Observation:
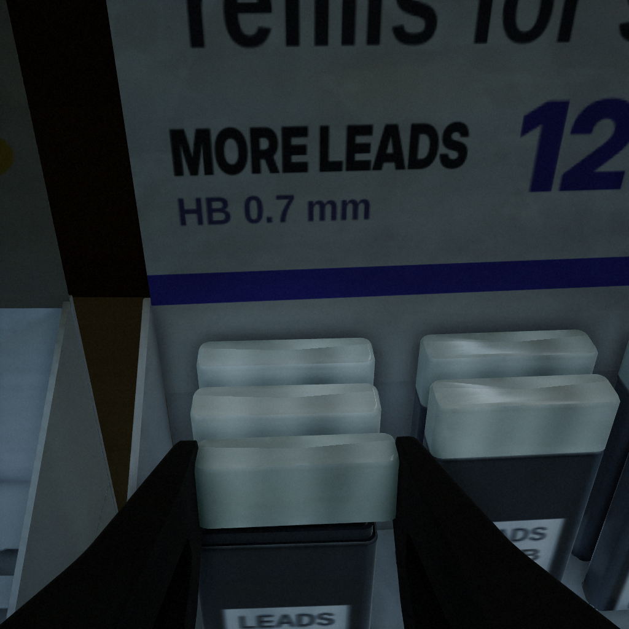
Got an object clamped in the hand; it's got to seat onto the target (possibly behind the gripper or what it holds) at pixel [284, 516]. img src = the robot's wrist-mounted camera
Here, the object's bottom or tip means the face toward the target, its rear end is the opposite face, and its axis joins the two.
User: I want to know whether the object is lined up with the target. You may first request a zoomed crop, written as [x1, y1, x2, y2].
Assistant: [100, 279, 450, 629]
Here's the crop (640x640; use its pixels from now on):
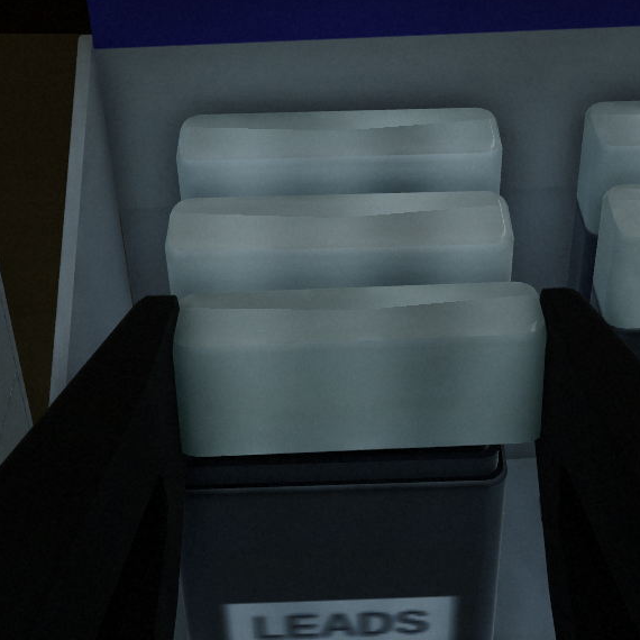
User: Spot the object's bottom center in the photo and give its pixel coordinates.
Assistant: [361, 420]
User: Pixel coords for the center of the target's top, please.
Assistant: [336, 434]
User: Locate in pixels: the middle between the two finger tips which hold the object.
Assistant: [360, 343]
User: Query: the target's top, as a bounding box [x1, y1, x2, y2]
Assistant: [172, 402, 496, 467]
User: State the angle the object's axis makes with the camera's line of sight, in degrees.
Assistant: 49 degrees
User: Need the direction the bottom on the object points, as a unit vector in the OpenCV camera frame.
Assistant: [0.01, 0.91, 0.42]
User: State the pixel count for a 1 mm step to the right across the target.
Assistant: 10.7
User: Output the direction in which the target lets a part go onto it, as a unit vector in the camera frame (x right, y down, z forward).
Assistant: [-0.01, 0.84, 0.55]
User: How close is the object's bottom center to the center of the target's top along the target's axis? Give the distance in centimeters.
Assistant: 0.56 cm
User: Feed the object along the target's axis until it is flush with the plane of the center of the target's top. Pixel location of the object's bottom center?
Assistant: [361, 462]
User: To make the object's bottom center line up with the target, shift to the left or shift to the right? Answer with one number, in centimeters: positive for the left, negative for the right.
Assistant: 0.22
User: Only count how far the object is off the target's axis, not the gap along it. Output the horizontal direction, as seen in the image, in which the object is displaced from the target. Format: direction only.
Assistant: right
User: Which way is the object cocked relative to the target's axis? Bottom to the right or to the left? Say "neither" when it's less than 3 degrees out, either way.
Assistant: neither
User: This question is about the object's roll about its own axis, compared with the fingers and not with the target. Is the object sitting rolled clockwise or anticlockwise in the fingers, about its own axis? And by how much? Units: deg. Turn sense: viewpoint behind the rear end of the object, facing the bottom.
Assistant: anticlockwise, 1 degree
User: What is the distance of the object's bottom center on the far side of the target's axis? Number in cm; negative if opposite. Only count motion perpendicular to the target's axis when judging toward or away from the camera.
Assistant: -0.33
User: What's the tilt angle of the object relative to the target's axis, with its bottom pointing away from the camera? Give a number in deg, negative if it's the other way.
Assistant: -8
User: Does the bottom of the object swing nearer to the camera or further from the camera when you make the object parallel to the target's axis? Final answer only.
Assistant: further
